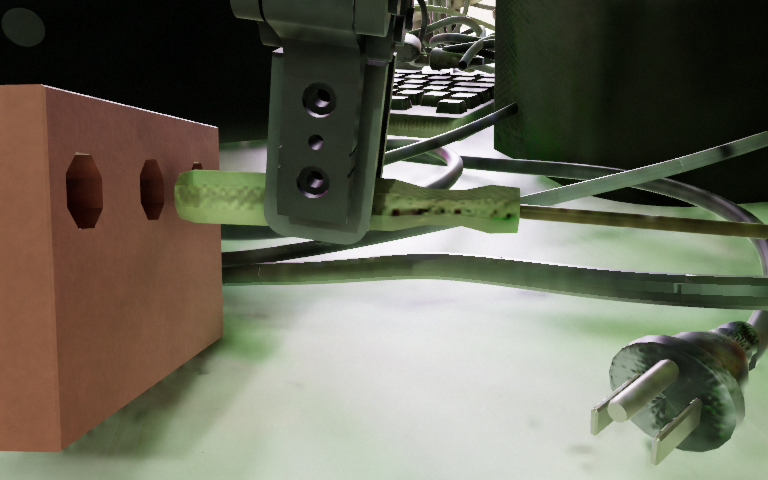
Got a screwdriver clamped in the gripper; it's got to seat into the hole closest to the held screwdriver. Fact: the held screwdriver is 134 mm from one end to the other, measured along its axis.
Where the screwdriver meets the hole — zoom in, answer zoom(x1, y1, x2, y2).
zoom(120, 110, 290, 280)
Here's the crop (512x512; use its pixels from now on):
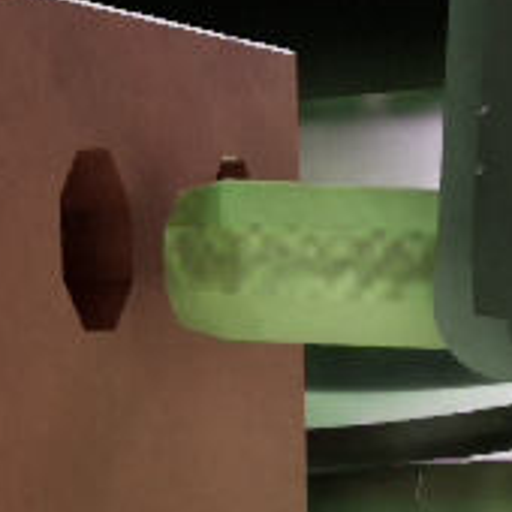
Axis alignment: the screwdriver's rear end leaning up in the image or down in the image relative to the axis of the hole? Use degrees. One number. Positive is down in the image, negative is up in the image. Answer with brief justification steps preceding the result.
Leading end at (187, 258)
10 mm back along its center line: (316, 263)
If it were straight, that would be at (317, 257)
The difference has a component of 5.4 px down in the image
At about 13.3 px/mm, that's 5.4 / 13.3 = 0.4 mm
Its rear end leans asin(0.4 / 10) = 2° that way, so its leading end points up in the image
Answer: 2
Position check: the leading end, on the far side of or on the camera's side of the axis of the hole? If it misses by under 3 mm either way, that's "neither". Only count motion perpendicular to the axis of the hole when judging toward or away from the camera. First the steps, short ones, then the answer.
Leading end at (187, 258), hole at (98, 238)
Gap along the axis ≈ 3.0 mm
Pushed straight in, it lands at (149, 258)
Its miss has a component of 50.8 px away from the camera
Scale that way ≈ 5.32 px/mm
Offset = 50.8 / 5.32 = 9.5 mm
Answer: Far side
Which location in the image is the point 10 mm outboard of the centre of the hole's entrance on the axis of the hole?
(234, 238)
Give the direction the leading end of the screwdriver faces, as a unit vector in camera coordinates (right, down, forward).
[-1.00, -0.04, 0.09]
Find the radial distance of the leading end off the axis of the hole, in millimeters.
9.7 mm
